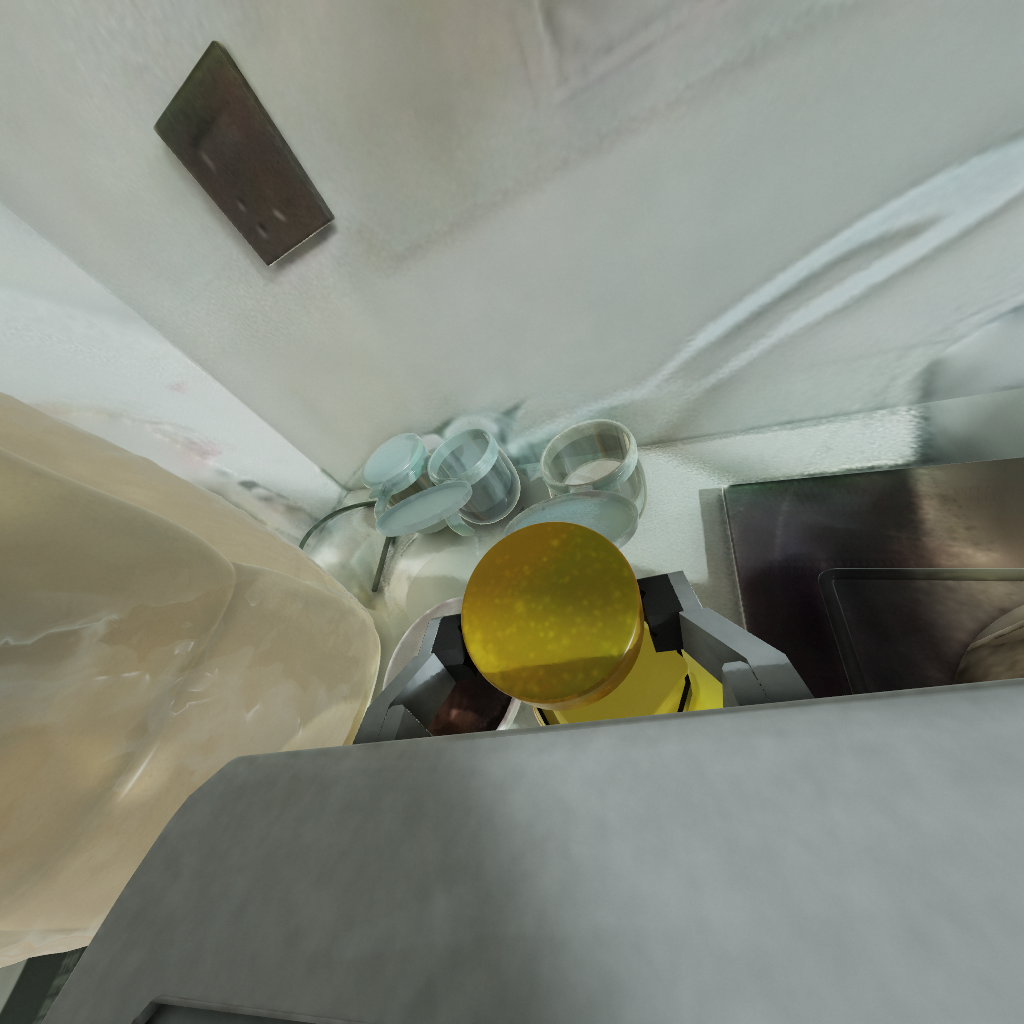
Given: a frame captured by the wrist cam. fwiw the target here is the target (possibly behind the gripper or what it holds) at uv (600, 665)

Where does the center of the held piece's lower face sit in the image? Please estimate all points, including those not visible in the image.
[556, 616]
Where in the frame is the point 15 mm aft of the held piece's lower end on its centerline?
[546, 603]
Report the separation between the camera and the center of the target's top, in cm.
13.4 cm
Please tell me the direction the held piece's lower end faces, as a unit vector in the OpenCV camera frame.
[0.34, 0.54, 0.77]
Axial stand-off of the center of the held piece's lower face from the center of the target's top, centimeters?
0.75 cm
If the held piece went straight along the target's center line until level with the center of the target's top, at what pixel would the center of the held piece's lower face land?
[562, 623]
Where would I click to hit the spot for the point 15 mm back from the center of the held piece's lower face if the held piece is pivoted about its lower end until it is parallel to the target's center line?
[542, 600]
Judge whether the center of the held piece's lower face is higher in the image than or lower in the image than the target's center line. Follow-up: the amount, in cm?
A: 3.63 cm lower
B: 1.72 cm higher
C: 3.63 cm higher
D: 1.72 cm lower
B
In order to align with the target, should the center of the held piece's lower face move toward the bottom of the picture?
Yes
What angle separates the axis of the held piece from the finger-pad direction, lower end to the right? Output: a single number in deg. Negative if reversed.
0
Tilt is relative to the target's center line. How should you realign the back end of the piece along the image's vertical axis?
Tilt it up
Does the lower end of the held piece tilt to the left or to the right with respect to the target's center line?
Left
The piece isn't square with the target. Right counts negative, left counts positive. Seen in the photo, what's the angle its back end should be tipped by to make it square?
4°
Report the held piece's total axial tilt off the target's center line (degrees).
6
